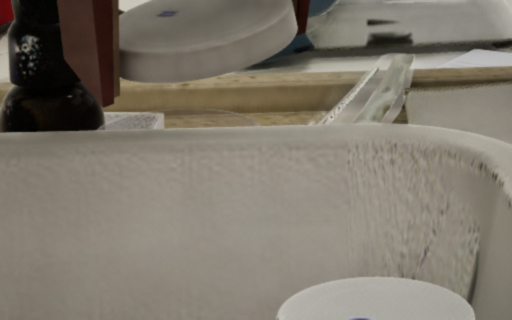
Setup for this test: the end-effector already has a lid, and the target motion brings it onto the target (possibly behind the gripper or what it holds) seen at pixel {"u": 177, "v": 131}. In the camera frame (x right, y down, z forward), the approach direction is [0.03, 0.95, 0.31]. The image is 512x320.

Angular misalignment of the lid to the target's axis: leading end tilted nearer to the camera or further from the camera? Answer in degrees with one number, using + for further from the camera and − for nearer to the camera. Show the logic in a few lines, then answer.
If it were straight, the lid would be seen about 76° from end-on
It's seen about 71° from end-on
Its upper end leans 76 - 71 = 5° nearer to the camera, so its leading end points further from the camera
Final answer: 5
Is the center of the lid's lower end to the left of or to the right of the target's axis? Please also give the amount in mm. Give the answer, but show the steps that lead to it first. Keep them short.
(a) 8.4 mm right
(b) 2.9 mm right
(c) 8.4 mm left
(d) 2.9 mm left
Leading end at (202, 45), target at (177, 131)
Gap along the axis ≈ 29.8 mm
Pushed straight on, it lands at (206, 147)
Its miss has a component of 28.9 px to the right
Scale that way ≈ 3.46 px/mm
Offset = 28.9 / 3.46 = 8.4 mm
Final answer: a
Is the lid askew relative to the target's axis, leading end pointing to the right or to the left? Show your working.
Leading end at (202, 45)
10 mm back along its center line: (195, 12)
If it were straight, that would be at (200, 10)
The difference has a component of 5.4 px to the left
At about 3.61 px/mm, that's 5.4 / 3.61 = 1.5 mm
Its upper end leans asin(1.5 / 10) = 9° that way, so its leading end points to the right
Final answer: right
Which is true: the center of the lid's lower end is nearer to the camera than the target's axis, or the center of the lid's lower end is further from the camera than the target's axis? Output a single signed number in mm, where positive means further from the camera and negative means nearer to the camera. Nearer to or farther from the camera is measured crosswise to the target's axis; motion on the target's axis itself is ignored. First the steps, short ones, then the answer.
Leading end at (202, 45), target at (177, 131)
Gap along the axis ≈ 29.8 mm
Pushed straight on, it lands at (206, 147)
Its miss has a component of 17.1 px nearer to the camera
Scale that way ≈ 1.03 px/mm
Offset = 17.1 / 1.03 = 16.6 mm
Final answer: -16.6
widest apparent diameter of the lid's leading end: 194 px
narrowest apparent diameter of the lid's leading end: 63 px
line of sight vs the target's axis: 73°
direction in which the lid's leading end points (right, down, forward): [0.18, 0.90, 0.39]
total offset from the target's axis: 18.6 mm
